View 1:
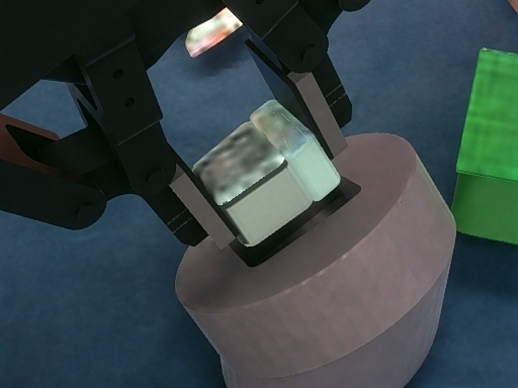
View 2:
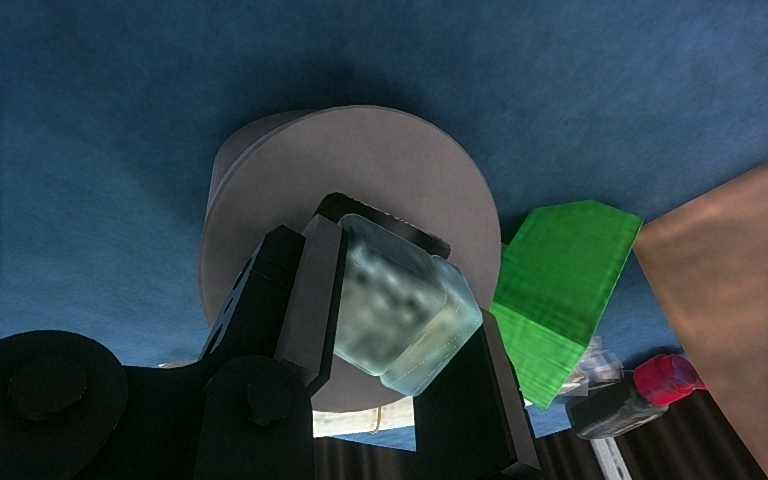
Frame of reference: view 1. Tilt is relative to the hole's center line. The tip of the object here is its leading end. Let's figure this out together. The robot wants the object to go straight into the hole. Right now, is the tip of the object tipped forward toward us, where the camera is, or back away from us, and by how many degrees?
Back away from us, 18 degrees.

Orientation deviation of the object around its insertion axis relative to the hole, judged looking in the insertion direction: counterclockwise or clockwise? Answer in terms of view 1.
clockwise
